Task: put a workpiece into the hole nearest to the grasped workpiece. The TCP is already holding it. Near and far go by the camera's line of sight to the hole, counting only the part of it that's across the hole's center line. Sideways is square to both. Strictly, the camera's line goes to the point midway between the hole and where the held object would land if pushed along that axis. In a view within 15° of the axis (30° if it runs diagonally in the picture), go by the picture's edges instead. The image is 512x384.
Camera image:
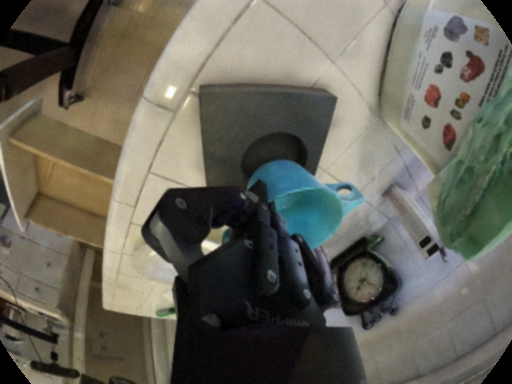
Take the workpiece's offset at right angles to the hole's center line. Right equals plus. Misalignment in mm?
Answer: -8 mm

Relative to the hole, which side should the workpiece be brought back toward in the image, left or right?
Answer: Right

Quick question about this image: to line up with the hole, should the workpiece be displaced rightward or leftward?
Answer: It should be displaced rightward.

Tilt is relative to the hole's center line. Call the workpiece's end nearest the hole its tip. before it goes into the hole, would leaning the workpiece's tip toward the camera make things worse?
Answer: no

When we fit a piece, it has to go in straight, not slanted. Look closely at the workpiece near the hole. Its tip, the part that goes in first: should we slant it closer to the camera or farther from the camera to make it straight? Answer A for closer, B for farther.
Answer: A

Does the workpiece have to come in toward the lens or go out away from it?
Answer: in
